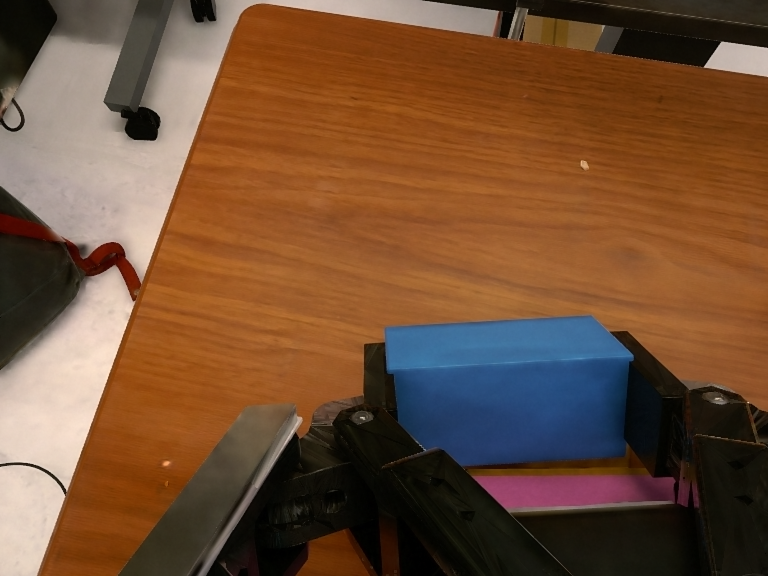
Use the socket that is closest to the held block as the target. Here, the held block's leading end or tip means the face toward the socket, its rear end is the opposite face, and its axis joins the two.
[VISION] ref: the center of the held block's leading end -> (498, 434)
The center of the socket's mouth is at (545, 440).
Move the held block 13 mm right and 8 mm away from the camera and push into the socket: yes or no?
No. Swing the held block's rear end 6.6° away from the camera, pivoting on its leading end. Then make that move, and guide it straight in.
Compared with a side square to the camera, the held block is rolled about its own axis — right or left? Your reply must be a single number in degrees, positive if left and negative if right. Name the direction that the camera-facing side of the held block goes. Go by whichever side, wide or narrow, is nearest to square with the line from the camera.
-12.0
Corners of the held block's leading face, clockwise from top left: (388, 415), (587, 403), (627, 458), (392, 471)
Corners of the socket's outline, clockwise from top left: (428, 417), (633, 416), (686, 468), (438, 469)
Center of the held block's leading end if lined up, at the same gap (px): (545, 427)
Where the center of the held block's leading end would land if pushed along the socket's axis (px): (497, 447)
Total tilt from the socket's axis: 6.7°
